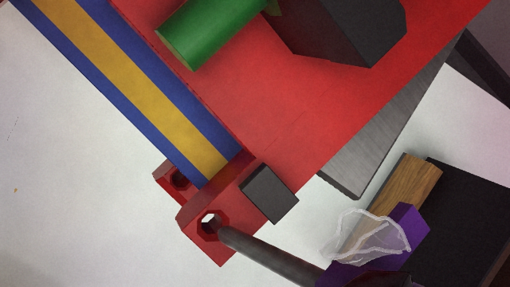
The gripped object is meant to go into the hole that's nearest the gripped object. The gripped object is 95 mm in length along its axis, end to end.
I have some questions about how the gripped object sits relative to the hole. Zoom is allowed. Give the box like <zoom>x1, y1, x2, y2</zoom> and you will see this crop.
<zoom>170, 177, 280, 287</zoom>
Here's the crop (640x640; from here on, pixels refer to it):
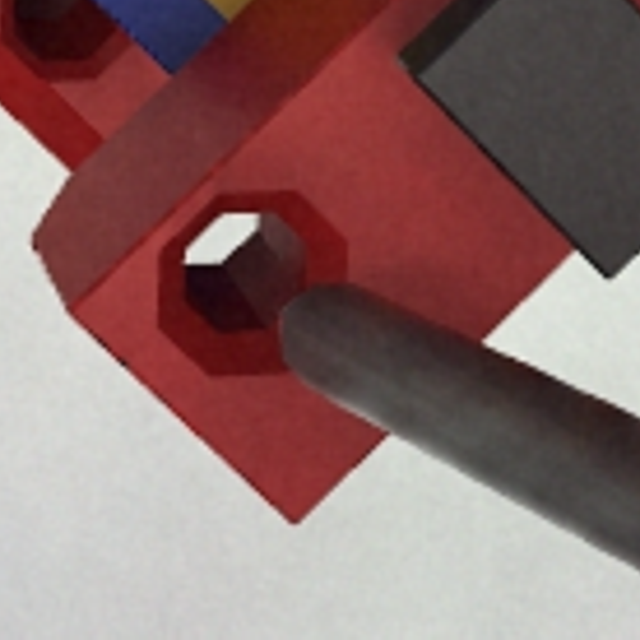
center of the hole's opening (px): [253, 284]
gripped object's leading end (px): [296, 317]
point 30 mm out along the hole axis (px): [394, 489]
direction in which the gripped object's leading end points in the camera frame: [-0.46, -0.07, 0.88]
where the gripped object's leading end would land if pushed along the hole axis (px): [288, 306]
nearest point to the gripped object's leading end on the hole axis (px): [260, 295]
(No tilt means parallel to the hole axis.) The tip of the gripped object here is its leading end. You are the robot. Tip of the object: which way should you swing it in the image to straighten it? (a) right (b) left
a
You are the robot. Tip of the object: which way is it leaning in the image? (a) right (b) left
b
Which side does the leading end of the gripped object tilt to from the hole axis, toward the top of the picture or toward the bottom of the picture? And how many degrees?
7.1° down
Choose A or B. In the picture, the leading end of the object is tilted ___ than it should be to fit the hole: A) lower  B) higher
A
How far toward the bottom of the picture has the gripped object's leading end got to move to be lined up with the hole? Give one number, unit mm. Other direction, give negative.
-2
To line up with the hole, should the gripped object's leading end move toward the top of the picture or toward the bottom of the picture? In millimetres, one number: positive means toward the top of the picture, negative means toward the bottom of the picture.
2
